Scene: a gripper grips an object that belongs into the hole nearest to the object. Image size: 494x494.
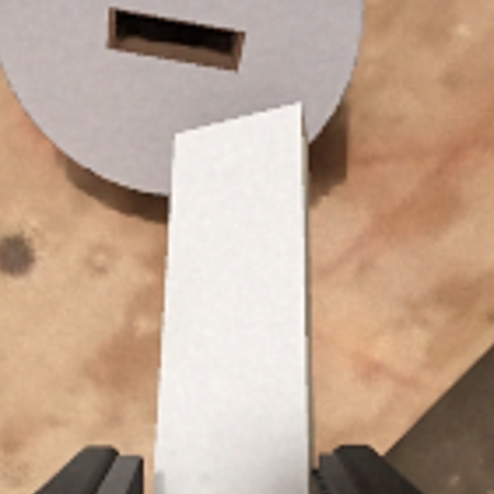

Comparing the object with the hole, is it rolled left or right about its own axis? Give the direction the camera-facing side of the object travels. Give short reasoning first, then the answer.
Across its leading end, its midline runs from (180, 149) to (304, 118)
Matched to the hole, that would run from (178, 124) to (303, 144)
So it's rolled about 26° left
So: left
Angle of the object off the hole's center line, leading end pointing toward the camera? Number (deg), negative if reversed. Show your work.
If it were straight, the object would be seen about 37° from end-on
It's seen about 38° from end-on
Its back end leans 38 - 37 = 1° away from the camera, so its leading end points toward the camera
So: 1
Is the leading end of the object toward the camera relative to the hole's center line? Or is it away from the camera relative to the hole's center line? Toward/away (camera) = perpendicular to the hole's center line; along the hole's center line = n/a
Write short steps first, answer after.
Leading end at (241, 134), hole at (175, 40)
Gap along the axis ≈ 26.8 mm
Pushed straight in, it lands at (244, 31)
Its miss has a component of 14.0 px toward the camera
Scale that way ≈ 5.68 px/mm
Offset = 14.0 / 5.68 = 2.5 mm
So: toward
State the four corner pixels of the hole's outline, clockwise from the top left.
(116, 10), (238, 32), (231, 69), (113, 48)
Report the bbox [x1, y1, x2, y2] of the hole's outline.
[113, 10, 238, 69]
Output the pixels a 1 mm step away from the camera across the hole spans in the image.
5.6
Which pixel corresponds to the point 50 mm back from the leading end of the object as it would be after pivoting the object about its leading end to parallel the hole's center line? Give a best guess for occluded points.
(233, 375)
